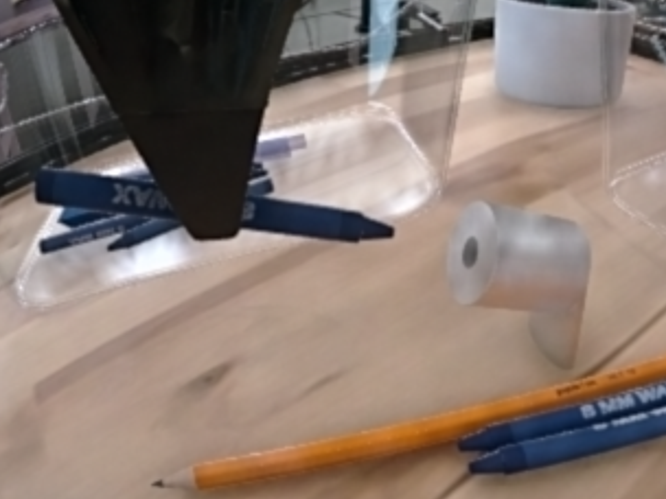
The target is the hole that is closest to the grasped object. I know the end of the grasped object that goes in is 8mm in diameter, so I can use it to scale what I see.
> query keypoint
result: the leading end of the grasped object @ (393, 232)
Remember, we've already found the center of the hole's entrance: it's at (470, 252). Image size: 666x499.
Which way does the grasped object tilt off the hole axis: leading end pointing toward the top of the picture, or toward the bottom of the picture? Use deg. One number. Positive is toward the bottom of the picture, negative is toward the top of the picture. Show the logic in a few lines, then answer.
Leading end at (393, 232)
50 mm back along its center line: (193, 205)
If it were straight, that would be at (194, 202)
The difference has a component of 2.7 px toward the bottom of the picture
At about 4.53 px/mm, that's 2.7 / 4.53 = 0.6 mm
Its rear end leans asin(0.6 / 50) = 1° that way, so its leading end points toward the top of the picture
Answer: -1

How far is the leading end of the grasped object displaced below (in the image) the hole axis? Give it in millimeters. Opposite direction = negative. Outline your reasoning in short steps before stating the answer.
Leading end at (393, 232), hole at (470, 252)
Gap along the axis ≈ 22.7 mm
Pushed straight in, it lands at (471, 245)
Its miss has a component of 7.4 px toward the top of the picture
Scale that way ≈ 3.71 px/mm
Offset = 7.4 / 3.71 = 2.0 mm
Answer: -2.0

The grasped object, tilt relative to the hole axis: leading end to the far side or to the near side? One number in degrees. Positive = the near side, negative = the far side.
-1

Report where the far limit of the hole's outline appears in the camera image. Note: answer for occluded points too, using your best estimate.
(462, 251)

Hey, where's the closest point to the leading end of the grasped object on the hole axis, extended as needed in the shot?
(391, 240)
